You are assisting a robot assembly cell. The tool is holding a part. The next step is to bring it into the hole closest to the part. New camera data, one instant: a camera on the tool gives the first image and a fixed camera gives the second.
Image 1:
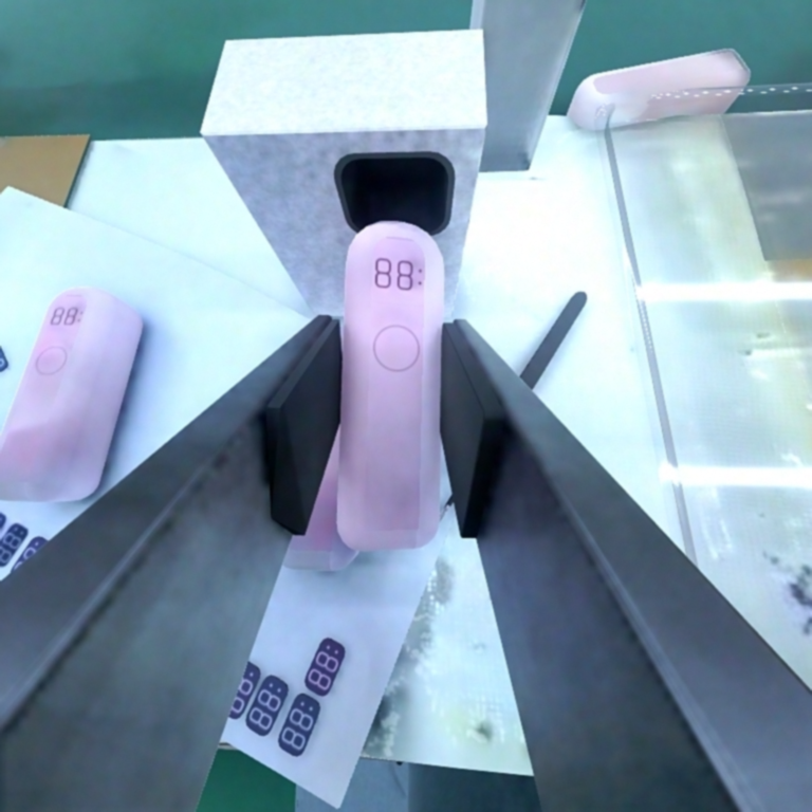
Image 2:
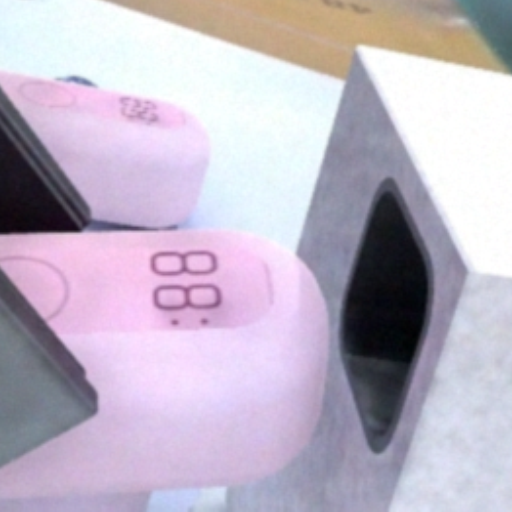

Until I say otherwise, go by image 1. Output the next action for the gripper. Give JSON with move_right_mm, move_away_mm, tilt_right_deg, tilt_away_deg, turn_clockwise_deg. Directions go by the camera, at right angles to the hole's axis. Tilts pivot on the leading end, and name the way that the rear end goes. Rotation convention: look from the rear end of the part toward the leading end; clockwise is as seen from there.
{"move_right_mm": -0.2, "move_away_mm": -7.7, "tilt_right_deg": -1, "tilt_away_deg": -12, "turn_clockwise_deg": -13}

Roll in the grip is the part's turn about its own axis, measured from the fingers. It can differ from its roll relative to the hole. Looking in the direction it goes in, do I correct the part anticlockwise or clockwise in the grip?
anticlockwise

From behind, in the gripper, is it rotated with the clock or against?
with
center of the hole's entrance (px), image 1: (396, 200)
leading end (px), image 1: (394, 236)
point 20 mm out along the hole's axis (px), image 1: (393, 255)
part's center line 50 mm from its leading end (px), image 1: (390, 389)
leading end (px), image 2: (323, 350)
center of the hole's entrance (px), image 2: (382, 309)
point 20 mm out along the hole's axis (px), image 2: (233, 286)
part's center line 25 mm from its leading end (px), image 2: (132, 357)
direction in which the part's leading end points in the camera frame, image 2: [0.99, -0.01, 0.16]
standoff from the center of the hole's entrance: 5.8 mm
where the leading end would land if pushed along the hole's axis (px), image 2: (365, 356)
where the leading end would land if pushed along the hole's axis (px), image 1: (395, 221)

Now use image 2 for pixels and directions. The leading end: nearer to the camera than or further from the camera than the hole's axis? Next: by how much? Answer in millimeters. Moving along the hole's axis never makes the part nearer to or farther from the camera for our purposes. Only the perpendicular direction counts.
further, 4.4 mm

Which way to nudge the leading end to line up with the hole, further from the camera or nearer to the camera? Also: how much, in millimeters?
nearer, 4.4 mm

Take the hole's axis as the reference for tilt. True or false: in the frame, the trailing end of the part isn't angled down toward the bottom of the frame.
False
